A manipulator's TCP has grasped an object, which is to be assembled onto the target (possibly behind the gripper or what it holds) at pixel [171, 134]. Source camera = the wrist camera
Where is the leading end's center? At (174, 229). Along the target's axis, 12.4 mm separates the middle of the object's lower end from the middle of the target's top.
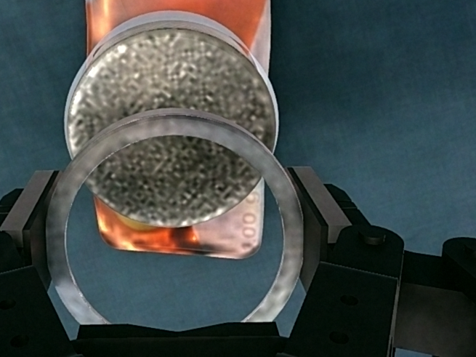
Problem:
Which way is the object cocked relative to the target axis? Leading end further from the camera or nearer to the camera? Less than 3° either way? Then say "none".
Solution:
Further
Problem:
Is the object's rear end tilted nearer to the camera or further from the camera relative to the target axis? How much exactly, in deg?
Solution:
Nearer, 7°
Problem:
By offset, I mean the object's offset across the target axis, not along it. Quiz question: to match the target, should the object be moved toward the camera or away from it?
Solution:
Toward it
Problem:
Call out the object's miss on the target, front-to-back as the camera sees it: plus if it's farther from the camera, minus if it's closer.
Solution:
+20.9 mm
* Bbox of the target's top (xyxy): [67, 31, 275, 229]
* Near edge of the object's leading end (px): (172, 107)
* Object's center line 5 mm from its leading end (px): (174, 237)
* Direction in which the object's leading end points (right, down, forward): [0.00, -0.12, 0.99]
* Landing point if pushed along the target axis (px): (173, 206)
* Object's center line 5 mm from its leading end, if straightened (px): (174, 240)
